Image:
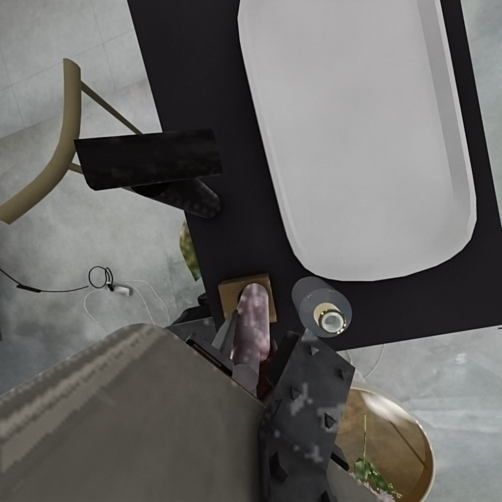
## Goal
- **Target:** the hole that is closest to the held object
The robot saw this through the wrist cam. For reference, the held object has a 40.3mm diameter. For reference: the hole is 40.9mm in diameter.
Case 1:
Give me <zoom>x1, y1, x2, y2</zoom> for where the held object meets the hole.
<zoom>210, 240, 330, 360</zoom>
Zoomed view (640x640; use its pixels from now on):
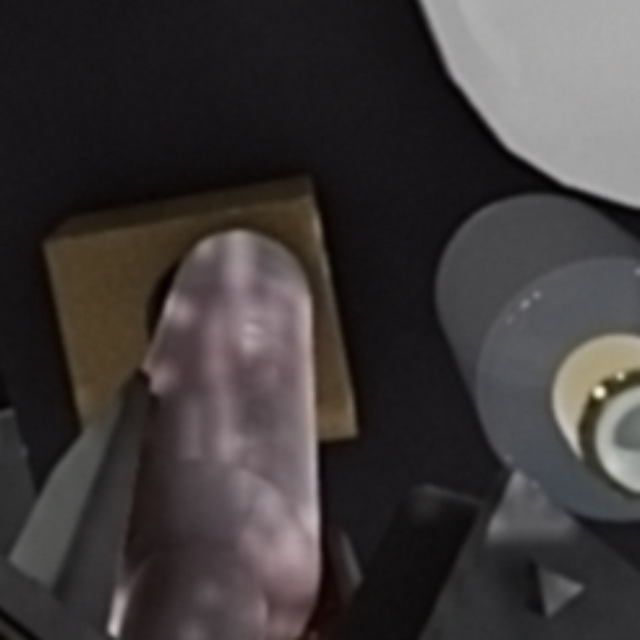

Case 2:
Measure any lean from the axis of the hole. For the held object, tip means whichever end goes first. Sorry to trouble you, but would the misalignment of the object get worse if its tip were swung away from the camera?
No

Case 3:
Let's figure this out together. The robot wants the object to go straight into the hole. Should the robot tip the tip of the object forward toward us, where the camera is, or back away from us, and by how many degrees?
Back away from us, 3 degrees.

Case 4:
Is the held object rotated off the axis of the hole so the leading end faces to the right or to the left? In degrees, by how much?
left, 2°

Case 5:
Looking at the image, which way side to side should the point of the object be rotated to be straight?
Right

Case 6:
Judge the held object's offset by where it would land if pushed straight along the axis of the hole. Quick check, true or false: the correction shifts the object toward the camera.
False

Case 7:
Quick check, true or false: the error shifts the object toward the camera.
True

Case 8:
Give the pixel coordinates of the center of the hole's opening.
(217, 322)

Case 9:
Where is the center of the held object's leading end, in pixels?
(241, 296)

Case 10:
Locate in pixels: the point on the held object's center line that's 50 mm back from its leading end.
(228, 381)

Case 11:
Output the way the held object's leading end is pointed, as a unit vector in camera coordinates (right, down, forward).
[0.09, -0.13, 0.99]

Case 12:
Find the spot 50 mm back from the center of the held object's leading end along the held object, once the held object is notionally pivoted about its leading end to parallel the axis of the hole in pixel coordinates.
(225, 370)

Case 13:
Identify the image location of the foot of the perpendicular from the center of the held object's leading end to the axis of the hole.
(215, 329)

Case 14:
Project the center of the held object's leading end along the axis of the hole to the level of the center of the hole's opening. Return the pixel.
(242, 290)

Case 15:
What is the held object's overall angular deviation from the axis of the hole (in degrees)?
3°
